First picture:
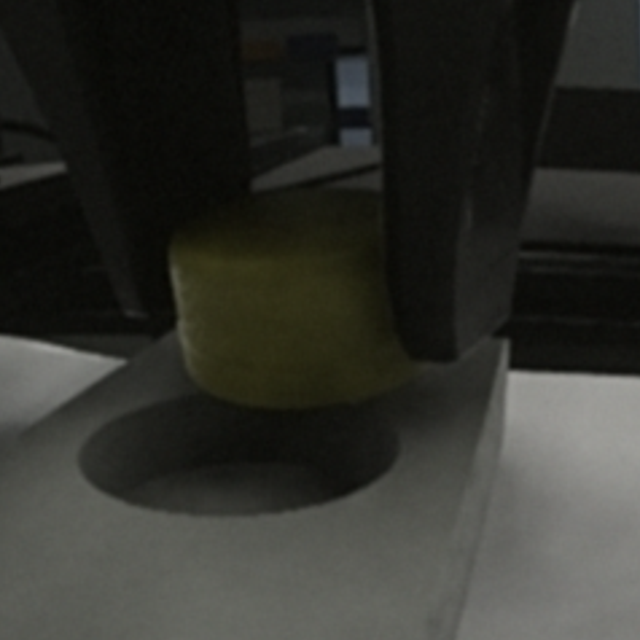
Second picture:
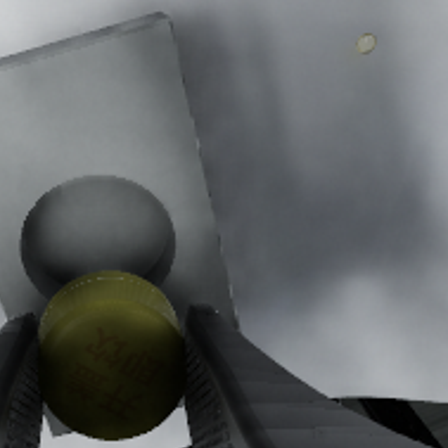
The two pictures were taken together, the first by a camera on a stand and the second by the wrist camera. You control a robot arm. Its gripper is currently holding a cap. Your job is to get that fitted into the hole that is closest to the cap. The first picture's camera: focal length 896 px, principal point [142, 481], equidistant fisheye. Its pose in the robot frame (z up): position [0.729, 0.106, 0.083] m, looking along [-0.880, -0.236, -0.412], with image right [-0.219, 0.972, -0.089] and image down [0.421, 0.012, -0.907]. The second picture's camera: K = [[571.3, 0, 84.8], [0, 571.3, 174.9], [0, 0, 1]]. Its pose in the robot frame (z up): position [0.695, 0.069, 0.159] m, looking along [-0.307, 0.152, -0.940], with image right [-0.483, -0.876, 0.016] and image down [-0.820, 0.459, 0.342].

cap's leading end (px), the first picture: [313, 347]
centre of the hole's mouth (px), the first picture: [238, 442]
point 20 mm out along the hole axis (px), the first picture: [227, 257]
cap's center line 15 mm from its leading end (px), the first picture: [297, 230]
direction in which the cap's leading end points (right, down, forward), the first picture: [0.20, 0.83, 0.52]
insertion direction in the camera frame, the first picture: [0.09, 0.91, 0.41]
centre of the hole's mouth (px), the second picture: [98, 248]
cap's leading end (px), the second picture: [108, 336]
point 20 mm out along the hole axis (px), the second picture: [101, 297]
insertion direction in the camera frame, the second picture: [-0.02, -0.34, 0.94]
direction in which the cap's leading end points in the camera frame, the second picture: [-0.01, -0.18, 0.98]
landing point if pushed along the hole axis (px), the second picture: [107, 322]
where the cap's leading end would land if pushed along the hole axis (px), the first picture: [314, 387]
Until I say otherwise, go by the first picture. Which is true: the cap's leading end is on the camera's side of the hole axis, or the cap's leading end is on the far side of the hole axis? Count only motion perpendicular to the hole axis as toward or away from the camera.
far side
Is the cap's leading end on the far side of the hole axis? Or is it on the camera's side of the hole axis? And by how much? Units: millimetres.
far side, 17.3 mm
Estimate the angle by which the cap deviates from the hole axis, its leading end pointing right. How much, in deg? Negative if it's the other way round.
+5
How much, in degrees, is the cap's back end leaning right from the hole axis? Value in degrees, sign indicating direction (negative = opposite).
-5
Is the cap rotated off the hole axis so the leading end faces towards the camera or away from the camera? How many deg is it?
away, 8°
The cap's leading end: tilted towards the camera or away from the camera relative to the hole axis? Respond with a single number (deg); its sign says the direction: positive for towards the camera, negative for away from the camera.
-8
